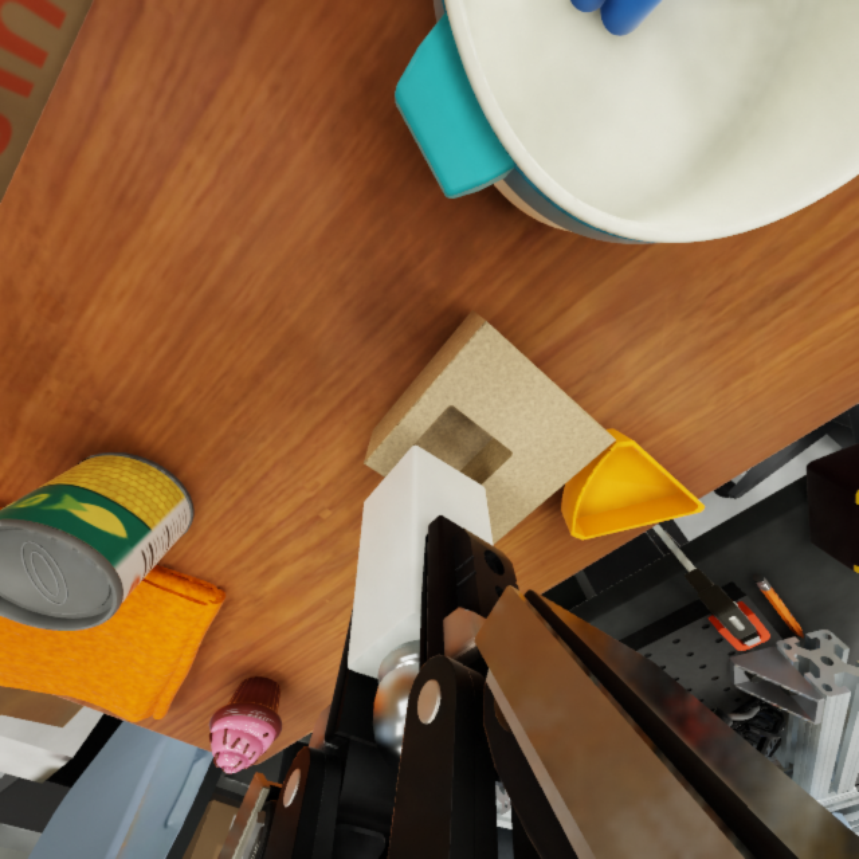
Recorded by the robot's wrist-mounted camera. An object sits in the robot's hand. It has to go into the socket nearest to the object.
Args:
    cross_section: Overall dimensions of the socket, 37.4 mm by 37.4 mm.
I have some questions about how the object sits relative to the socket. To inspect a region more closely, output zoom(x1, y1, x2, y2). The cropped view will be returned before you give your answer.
zoom(290, 320, 560, 590)
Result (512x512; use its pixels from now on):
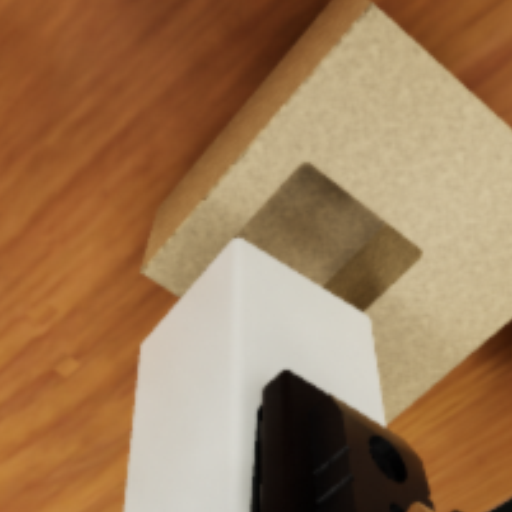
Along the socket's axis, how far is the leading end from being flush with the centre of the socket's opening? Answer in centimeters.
1.81 cm
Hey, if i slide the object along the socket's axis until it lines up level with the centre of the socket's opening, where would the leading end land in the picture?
(253, 284)
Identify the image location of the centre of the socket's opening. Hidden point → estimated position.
(312, 264)
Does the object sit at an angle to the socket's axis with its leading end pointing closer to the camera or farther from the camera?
closer
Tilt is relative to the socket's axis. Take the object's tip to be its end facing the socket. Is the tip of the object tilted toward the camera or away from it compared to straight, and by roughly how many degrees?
Toward the camera, 4°
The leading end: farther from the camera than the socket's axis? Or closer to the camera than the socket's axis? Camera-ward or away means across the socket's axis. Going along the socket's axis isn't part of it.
farther
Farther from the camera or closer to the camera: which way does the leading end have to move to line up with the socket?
closer
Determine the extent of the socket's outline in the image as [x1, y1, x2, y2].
[199, 159, 426, 354]
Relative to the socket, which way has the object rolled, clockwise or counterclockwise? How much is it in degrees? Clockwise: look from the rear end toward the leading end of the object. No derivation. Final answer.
counterclockwise, 2 degrees
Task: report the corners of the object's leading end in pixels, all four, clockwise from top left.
(236, 231), (372, 316), (270, 412), (138, 344)
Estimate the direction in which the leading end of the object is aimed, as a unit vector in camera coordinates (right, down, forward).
[-0.03, -0.50, 0.87]
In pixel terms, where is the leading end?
(254, 330)
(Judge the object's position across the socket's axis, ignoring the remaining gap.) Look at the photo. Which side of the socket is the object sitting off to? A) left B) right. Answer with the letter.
A
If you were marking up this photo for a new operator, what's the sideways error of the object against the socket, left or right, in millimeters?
Left, 14.2 mm
